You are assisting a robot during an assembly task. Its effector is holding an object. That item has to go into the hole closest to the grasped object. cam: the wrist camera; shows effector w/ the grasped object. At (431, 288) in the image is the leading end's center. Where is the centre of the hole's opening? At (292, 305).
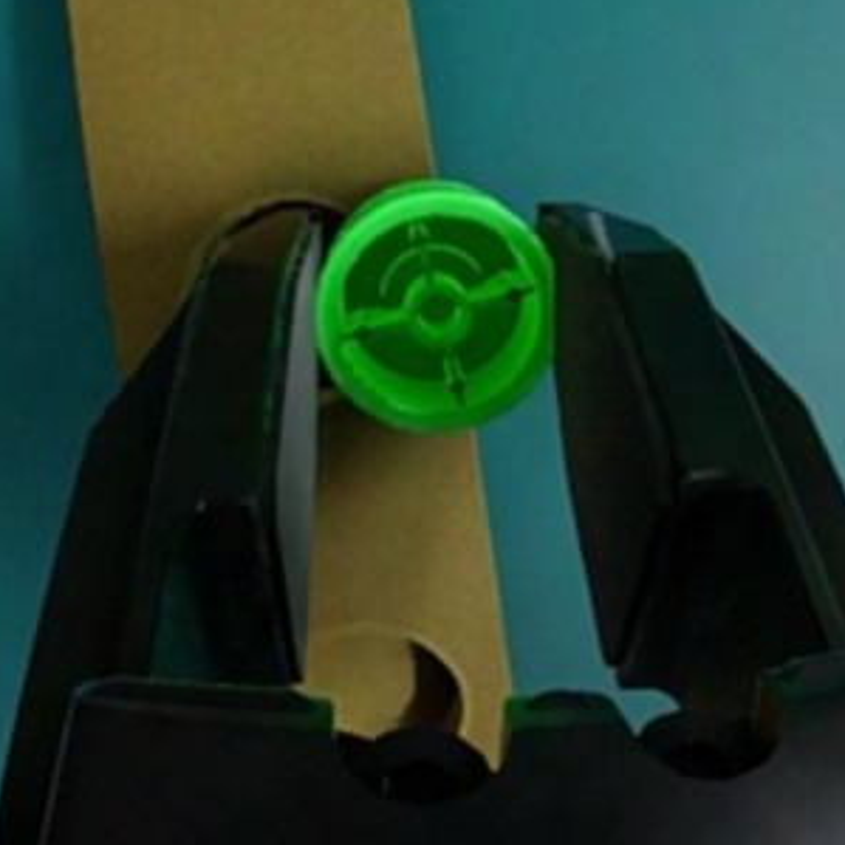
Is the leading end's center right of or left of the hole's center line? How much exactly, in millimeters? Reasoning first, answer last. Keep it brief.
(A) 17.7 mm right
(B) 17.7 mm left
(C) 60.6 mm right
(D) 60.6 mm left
Leading end at (431, 288), hole at (292, 305)
Gap along the axis ≈ 5.6 mm
Pushed straight in, it lands at (430, 283)
Its miss has a component of 137.9 px right
Scale that way ≈ 7.8 px/mm
Offset = 137.9 / 7.8 = 17.7 mm
So: A
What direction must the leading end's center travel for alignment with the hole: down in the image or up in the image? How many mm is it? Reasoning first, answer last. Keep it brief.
Leading end at (431, 288), hole at (292, 305)
Gap along the axis ≈ 5.6 mm
Pushed straight in, it lands at (430, 283)
Its miss has a component of 22.9 px up in the image
Scale that way ≈ 7.74 px/mm
Offset = 22.9 / 7.74 = 3.0 mm
So: down, 3.0 mm
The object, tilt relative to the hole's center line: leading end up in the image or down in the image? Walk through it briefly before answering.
Leading end at (431, 288)
10 mm back along its center line: (436, 305)
If it were straight, that would be at (434, 297)
The difference has a component of 7.3 px down in the image
At about 8.89 px/mm, that's 7.3 / 8.89 = 0.8 mm
Its tail end leans asin(0.8 / 10) = 5° that way, so its leading end points up in the image
So: up
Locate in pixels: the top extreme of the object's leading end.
(432, 179)
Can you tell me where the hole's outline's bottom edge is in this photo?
(294, 408)
